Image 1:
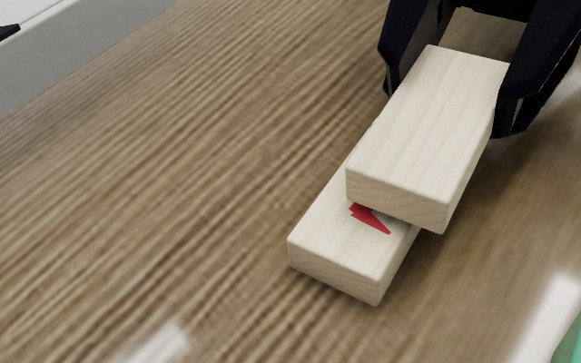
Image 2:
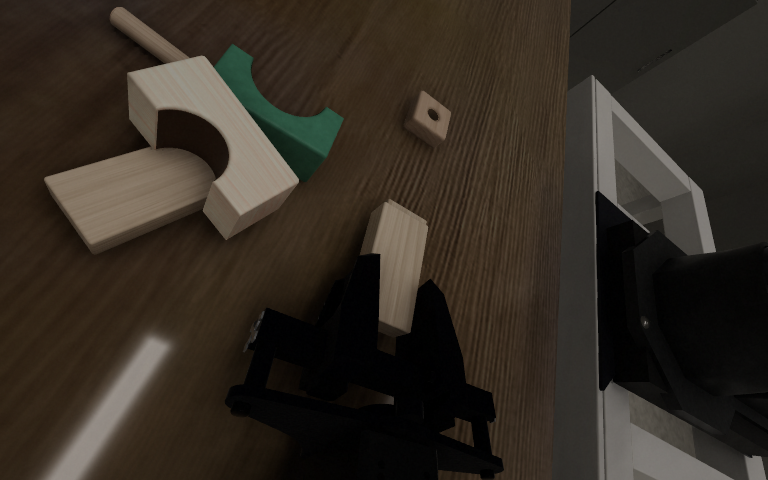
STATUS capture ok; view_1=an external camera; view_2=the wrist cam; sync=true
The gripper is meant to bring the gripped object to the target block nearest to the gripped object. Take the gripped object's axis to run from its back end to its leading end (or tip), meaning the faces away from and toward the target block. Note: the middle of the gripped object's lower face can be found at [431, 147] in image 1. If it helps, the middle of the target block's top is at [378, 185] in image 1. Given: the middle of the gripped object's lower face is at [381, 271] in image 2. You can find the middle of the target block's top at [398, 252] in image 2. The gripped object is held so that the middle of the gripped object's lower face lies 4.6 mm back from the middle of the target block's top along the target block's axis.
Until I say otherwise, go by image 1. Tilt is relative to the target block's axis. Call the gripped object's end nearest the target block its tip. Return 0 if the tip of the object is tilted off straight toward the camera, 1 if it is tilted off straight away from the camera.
1
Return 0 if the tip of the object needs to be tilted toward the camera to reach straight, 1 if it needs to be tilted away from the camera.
0
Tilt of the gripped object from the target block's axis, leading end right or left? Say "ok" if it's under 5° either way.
ok
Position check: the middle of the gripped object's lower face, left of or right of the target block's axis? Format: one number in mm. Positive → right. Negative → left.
+14
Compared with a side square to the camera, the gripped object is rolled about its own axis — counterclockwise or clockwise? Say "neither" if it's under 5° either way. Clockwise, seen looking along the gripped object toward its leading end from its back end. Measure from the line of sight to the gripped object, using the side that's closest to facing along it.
Clockwise
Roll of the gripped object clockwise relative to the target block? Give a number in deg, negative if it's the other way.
-1
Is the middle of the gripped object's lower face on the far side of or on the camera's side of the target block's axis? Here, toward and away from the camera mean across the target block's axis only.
Far side
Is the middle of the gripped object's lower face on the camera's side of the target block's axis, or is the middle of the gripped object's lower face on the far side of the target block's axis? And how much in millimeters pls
Far side, 13 mm
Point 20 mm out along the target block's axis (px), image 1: [381, 133]
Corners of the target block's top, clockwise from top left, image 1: [377, 113], [460, 139], [379, 281], [283, 238]
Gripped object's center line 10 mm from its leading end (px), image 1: [434, 122]
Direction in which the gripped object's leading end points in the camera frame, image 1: [0.10, 0.65, 0.75]
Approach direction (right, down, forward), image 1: [0.08, 0.68, 0.73]
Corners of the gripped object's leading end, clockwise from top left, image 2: [370, 212], [413, 235], [393, 338], [341, 317]
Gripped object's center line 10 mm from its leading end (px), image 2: [392, 265]
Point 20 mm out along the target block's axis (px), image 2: [421, 240]
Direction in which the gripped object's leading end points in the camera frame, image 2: [-0.54, 0.35, 0.77]
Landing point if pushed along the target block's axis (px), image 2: [376, 274]
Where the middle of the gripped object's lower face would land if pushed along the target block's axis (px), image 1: [429, 158]
